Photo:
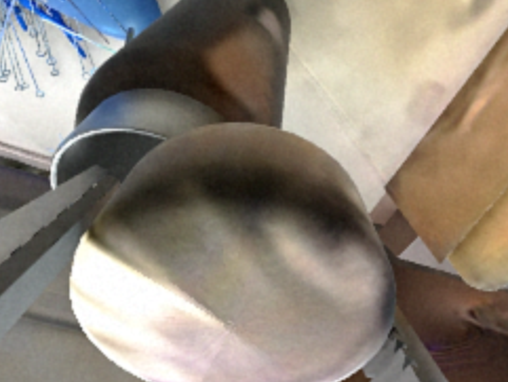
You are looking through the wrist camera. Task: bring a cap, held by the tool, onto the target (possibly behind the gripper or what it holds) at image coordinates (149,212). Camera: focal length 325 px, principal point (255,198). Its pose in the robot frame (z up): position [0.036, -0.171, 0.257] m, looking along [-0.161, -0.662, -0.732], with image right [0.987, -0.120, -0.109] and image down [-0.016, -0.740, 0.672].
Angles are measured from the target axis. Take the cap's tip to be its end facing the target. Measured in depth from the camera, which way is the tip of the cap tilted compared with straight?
Away from the camera

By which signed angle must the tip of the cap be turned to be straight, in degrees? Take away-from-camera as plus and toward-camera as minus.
-10°

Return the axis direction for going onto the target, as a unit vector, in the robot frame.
[0.00, 0.00, -1.00]

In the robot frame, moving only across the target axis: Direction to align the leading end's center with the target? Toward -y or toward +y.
+y

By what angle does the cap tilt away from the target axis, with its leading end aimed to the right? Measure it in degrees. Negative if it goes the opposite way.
-1

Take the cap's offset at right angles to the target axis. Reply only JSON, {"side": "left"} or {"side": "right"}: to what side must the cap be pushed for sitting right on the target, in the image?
{"side": "left"}

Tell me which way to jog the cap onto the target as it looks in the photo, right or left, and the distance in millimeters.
Left, 27.4 millimeters

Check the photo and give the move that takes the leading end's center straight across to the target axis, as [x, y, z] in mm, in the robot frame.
[-28.6, 4.1, 0.0]

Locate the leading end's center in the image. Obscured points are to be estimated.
(241,240)

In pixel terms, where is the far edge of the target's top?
(139,265)

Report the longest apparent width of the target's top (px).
210 px

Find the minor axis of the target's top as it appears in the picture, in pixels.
130 px

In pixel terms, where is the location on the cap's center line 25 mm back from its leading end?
(232,316)

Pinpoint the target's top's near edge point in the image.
(164,132)

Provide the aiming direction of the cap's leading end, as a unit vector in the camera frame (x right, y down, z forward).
[0.04, -0.54, 0.84]

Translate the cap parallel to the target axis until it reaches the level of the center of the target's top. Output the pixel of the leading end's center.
(244,221)

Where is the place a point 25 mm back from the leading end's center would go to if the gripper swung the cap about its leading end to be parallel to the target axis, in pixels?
(225,326)
